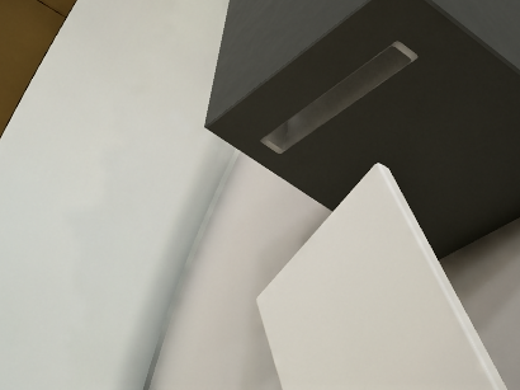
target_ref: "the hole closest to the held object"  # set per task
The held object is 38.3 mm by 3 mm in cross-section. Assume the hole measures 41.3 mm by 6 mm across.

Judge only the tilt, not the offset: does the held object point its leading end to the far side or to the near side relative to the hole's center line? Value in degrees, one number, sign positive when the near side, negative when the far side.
-13
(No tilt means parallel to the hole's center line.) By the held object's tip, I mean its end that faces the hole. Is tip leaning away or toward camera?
away
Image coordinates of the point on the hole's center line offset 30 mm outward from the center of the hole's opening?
x=327, y=204
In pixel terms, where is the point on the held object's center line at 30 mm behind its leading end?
x=364, y=346
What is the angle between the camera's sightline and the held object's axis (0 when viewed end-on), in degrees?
42°
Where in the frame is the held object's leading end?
x=319, y=233
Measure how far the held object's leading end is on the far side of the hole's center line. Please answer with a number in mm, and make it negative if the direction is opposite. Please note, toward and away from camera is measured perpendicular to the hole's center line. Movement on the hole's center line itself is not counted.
-2.5
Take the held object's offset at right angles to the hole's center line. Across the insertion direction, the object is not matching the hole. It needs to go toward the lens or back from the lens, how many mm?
Back from the lens, 2.5 mm.
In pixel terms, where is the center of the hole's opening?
x=334, y=101
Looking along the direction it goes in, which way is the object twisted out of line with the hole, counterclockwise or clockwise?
It's twisted 2° counterclockwise out of line.
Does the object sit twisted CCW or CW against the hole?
It sits twisted 2° CCW.
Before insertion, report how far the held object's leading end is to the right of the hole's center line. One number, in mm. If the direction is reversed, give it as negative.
-1.1
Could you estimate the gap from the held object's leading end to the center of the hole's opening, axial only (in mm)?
39.4 mm
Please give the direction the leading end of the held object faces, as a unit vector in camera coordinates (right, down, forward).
[-0.15, -0.51, 0.85]
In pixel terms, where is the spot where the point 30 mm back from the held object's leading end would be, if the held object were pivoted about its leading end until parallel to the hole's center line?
x=308, y=371
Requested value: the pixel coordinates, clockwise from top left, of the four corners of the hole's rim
x=264, y=138, x=392, y=44, x=412, y=60, x=283, y=150
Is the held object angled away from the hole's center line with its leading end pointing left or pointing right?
left
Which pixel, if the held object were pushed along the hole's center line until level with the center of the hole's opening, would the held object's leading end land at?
x=330, y=92
